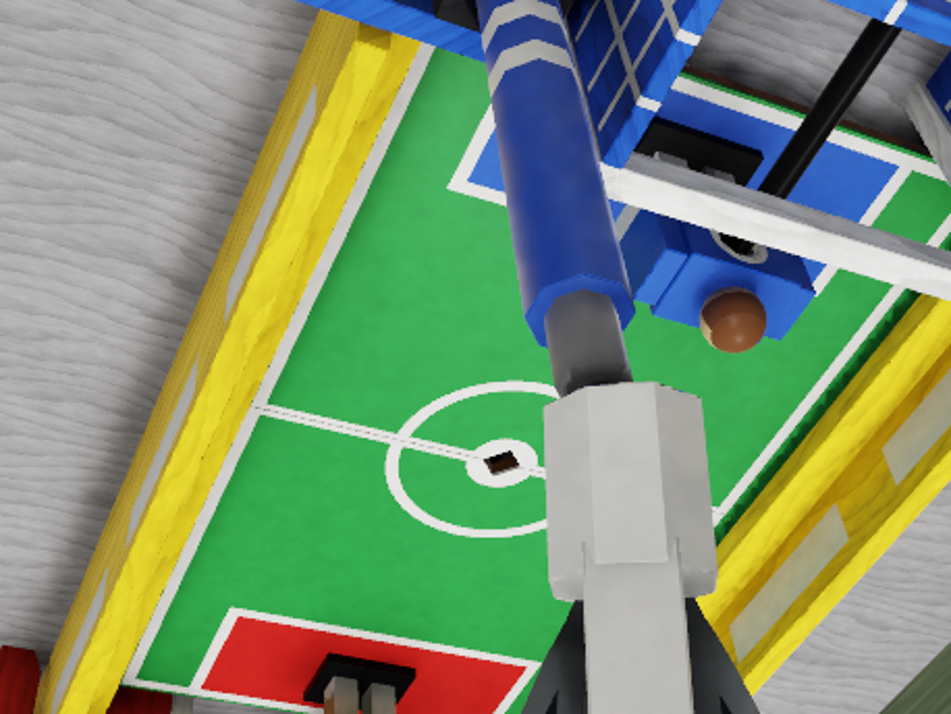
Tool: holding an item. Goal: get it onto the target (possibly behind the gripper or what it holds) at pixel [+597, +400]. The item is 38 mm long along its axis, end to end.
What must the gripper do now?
Swing the item's back end 8° to the right and 20° nearer to the camera, pivoting on its leading end. Move the item 2.4 mm to the left and 1.5 mm further from the camera. Then push it straight on.
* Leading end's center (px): (622, 411)
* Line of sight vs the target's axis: 48°
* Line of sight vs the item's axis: 69°
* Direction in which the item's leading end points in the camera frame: [-0.01, -0.85, 0.52]
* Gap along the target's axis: 3.6 mm
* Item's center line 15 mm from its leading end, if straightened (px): (648, 529)
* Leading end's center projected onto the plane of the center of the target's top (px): (617, 386)
